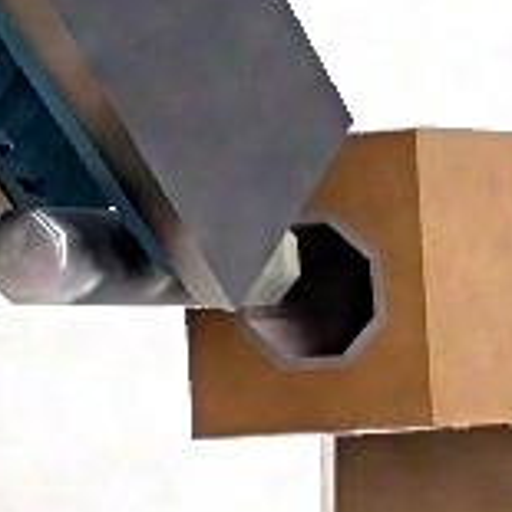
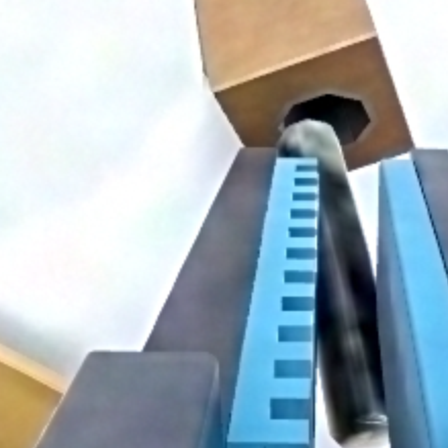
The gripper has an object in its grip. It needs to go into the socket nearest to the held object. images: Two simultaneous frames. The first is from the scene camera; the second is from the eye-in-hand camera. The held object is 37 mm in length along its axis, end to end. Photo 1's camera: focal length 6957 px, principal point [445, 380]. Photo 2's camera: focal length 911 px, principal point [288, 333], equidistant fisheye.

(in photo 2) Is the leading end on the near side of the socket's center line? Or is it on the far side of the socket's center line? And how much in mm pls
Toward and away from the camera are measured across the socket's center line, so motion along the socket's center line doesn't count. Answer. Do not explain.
2 mm to the near side

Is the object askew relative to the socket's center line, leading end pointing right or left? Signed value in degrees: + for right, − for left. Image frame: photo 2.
1

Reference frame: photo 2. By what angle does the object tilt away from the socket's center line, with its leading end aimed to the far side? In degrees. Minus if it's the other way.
0

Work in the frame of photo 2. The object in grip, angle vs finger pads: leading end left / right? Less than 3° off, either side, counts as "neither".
Left

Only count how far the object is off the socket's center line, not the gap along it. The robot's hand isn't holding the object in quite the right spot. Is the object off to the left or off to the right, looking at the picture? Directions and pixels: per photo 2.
It's off to the left.
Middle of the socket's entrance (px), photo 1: [307, 290]
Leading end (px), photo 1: [262, 260]
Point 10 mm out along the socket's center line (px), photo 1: [249, 290]
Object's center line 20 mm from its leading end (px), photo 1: [137, 258]
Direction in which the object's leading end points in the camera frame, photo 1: [0.40, -0.01, 0.91]
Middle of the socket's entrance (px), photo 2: [325, 124]
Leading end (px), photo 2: [305, 135]
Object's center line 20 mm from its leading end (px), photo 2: [337, 282]
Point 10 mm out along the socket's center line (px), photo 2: [342, 190]
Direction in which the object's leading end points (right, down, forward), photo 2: [-0.15, -0.87, 0.48]
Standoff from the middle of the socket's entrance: 3 mm
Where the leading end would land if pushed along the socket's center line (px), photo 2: [301, 118]
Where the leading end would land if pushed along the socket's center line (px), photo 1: [277, 260]

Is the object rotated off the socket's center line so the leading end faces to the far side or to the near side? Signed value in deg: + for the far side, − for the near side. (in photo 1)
-1

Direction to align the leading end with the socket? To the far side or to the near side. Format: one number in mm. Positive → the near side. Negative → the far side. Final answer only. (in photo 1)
2
